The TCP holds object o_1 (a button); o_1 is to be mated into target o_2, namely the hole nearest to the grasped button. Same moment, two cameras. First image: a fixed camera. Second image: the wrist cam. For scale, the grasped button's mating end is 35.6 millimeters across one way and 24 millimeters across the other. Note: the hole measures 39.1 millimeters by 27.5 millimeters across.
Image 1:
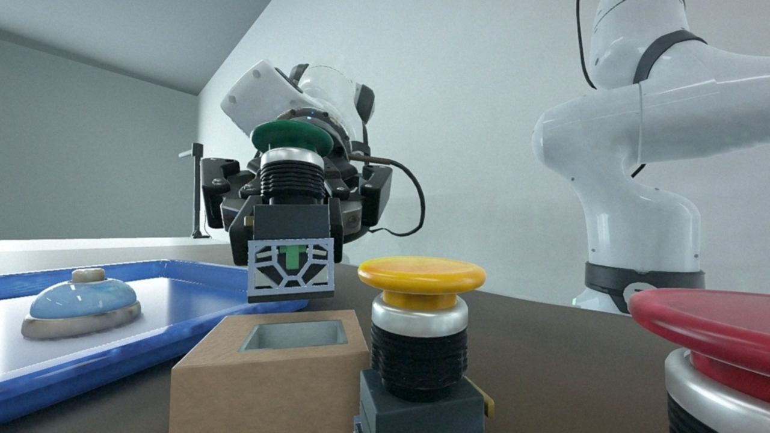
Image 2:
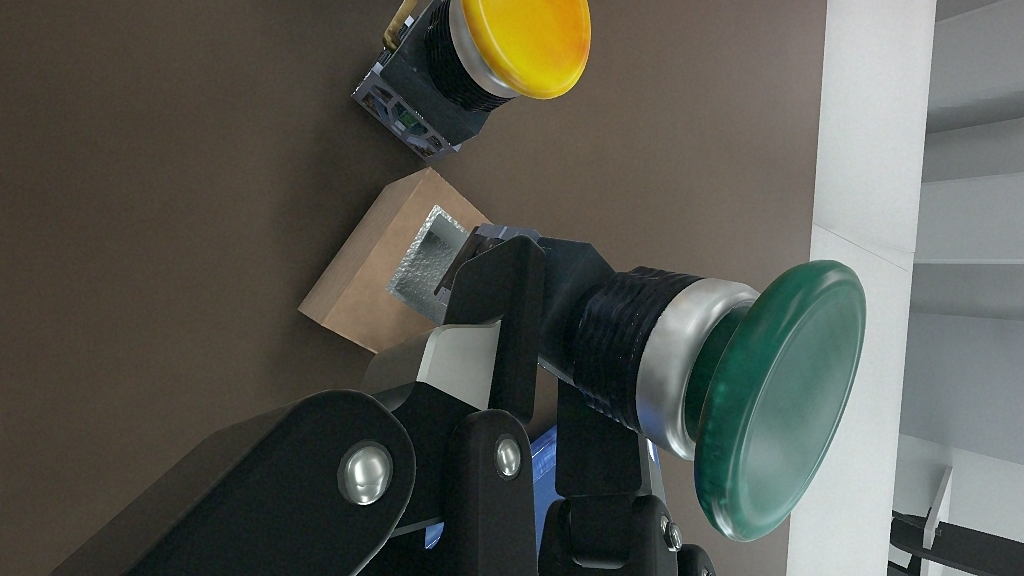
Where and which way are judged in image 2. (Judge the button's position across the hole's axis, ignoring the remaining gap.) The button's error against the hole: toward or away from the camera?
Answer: Away

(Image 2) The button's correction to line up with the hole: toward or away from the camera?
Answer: Toward

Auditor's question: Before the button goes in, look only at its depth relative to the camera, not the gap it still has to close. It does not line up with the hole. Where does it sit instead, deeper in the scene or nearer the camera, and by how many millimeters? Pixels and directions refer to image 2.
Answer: Deeper in the scene, 1.9 mm

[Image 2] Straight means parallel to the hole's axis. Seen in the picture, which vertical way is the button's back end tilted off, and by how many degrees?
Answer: Down, 8°

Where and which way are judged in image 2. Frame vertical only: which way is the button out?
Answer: Toward the bottom

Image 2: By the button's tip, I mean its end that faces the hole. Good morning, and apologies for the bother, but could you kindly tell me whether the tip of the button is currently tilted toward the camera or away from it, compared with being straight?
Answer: Away
